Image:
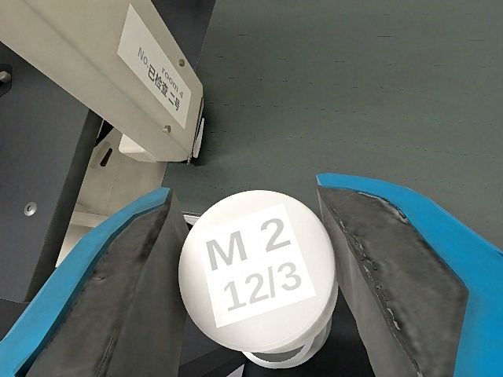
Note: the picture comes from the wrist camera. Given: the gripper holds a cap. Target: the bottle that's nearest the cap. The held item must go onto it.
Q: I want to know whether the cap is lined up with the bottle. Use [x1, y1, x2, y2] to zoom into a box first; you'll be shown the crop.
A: [150, 137, 390, 377]
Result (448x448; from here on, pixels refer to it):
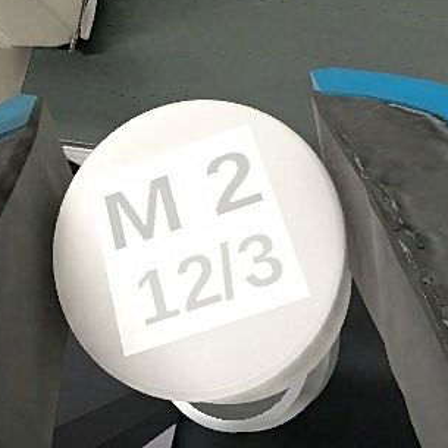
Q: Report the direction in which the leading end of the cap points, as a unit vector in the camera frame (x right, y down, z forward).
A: [0.22, 0.42, 0.88]
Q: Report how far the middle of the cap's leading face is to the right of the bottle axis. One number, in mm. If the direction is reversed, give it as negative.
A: 4.3
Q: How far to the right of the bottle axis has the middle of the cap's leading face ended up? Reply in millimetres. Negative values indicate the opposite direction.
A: 4.3
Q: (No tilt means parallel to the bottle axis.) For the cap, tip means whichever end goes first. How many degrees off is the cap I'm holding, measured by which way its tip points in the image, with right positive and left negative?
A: 2.1°
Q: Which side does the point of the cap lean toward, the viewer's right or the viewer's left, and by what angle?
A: The viewer's right, 2.1°
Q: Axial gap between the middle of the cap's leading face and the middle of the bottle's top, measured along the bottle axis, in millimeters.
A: Can't tell exactly when looking along the axis: probably 24 to 39 mm. A look from the side would help.
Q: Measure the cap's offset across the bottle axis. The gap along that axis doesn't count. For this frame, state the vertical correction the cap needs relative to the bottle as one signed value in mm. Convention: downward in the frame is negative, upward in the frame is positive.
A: -14.5 mm
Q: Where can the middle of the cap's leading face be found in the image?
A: [225, 267]
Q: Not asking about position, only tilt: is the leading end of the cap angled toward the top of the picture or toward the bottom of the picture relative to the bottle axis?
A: down
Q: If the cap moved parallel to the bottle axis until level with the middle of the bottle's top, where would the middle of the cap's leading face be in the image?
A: [246, 274]
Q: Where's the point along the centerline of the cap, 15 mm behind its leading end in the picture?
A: [208, 250]
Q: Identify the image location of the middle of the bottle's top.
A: [229, 342]
